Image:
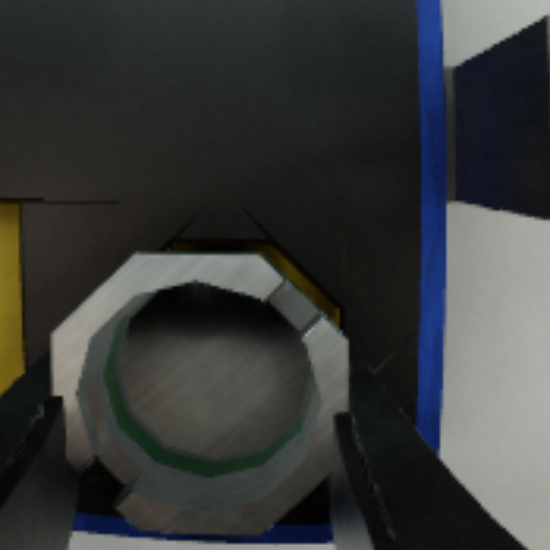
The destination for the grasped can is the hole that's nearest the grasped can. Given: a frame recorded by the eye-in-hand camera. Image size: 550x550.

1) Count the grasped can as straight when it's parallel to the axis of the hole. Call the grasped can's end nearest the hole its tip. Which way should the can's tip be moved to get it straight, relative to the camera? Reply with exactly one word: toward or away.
toward
